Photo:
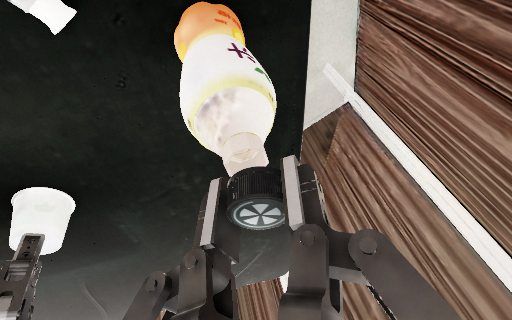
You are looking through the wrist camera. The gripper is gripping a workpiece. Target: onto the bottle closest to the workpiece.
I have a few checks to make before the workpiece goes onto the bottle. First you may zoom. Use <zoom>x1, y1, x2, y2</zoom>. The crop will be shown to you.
<zoom>200, 90, 350, 240</zoom>
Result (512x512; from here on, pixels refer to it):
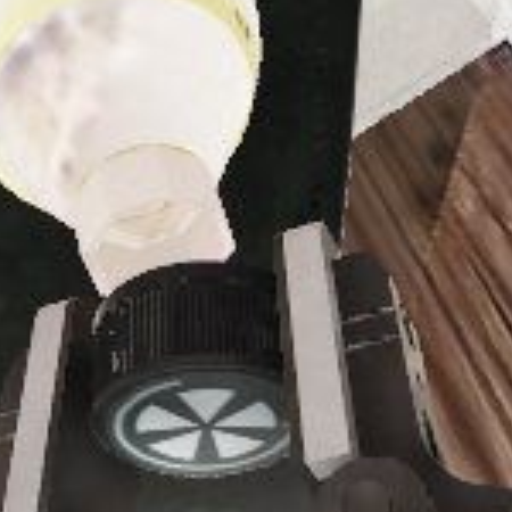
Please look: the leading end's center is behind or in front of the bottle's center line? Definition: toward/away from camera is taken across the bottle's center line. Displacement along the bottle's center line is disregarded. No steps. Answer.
In front
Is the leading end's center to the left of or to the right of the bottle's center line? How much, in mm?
3 mm right
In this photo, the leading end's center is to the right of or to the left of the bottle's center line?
Right
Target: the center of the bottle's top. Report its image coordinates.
(159, 252)
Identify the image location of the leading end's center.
(202, 328)
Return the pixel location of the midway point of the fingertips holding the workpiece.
(202, 334)
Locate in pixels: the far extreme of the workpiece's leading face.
(220, 385)
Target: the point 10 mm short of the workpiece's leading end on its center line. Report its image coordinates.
(205, 387)
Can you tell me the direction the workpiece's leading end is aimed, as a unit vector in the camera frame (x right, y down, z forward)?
[-0.02, -0.75, 0.66]
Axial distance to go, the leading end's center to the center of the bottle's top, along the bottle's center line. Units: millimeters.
21 mm
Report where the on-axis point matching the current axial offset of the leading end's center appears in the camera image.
(190, 351)
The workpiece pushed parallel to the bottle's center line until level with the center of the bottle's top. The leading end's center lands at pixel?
(170, 229)
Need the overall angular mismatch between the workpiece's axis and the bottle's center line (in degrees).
13
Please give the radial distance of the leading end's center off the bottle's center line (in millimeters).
5
